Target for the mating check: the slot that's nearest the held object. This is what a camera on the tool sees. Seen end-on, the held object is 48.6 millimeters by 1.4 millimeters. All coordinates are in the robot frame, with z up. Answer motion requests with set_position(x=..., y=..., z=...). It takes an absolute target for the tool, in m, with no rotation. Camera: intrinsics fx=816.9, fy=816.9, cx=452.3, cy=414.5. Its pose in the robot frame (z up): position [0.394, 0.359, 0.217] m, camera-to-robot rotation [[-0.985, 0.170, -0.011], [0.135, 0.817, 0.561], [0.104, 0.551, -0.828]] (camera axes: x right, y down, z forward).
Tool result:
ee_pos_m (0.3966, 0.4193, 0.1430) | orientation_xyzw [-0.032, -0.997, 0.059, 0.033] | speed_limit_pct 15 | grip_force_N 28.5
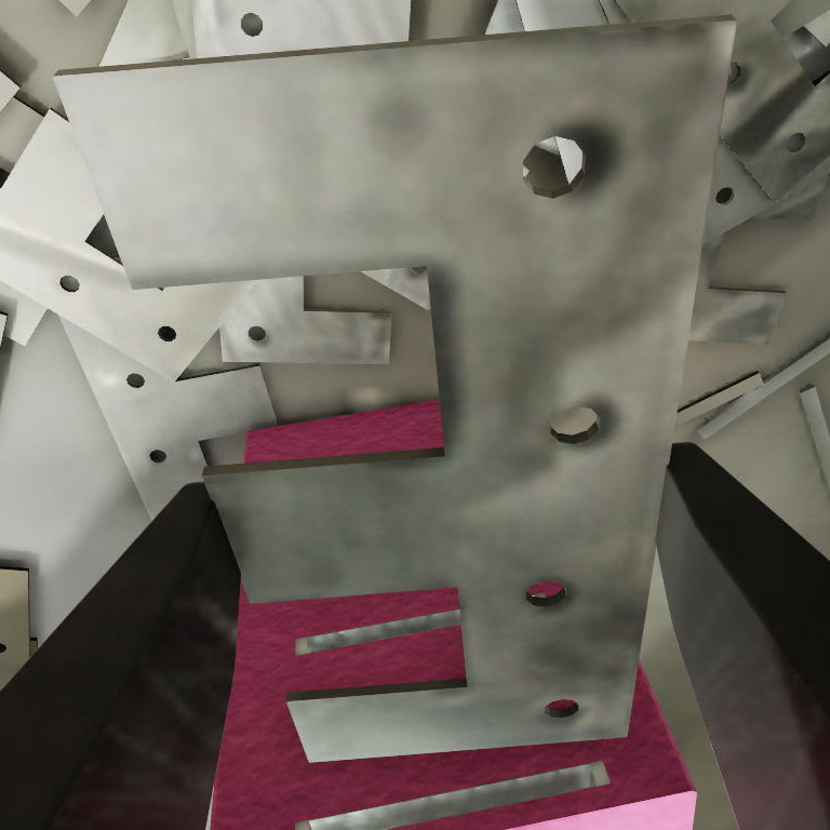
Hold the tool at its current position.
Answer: set_position(x=0.3966, y=0.4193, z=0.1430)
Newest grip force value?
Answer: 28.5 N
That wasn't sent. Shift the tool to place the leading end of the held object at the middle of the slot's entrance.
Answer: set_position(x=0.4017, y=0.4458, z=0.1359)
